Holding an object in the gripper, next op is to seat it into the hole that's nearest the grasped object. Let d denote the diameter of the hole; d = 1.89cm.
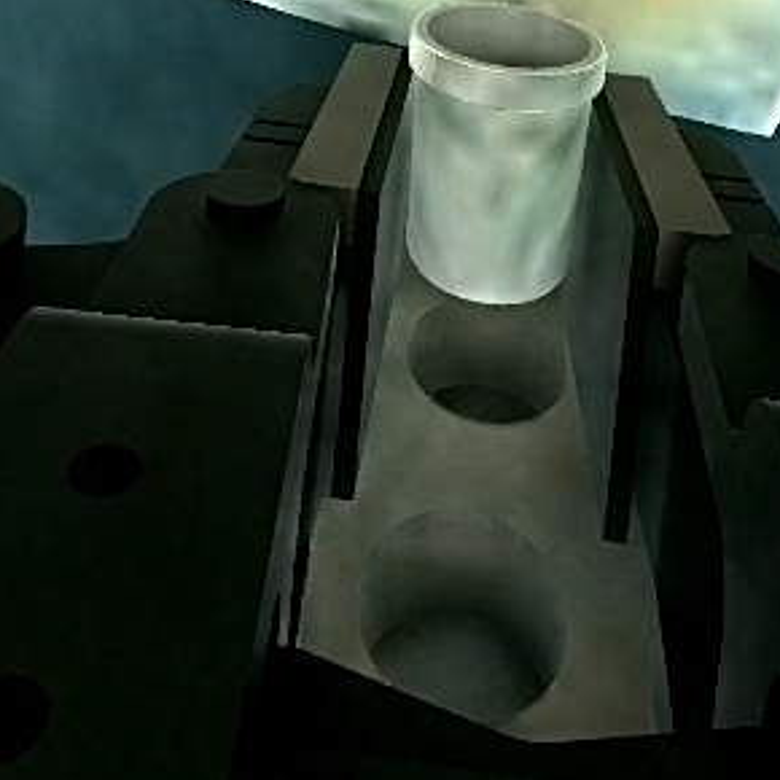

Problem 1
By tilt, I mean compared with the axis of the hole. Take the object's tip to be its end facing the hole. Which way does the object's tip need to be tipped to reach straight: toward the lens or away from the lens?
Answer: Away from the lens, by 7°.

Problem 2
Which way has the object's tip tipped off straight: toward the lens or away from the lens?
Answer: Toward the lens, by 7°.

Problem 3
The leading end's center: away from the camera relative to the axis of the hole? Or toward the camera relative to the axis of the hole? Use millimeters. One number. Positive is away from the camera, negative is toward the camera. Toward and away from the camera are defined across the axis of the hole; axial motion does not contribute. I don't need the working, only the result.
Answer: 9

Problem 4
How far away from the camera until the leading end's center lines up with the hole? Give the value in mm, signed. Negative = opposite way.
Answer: -9
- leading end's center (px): (485, 263)
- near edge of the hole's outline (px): (452, 721)
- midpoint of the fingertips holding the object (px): (489, 182)
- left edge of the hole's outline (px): (357, 585)
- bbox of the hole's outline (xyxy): [357, 509, 568, 722]
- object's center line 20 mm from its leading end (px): (506, 54)
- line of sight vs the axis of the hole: 38°
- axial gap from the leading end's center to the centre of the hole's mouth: 29 mm
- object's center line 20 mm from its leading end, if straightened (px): (502, 65)
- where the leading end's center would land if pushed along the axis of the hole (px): (463, 514)
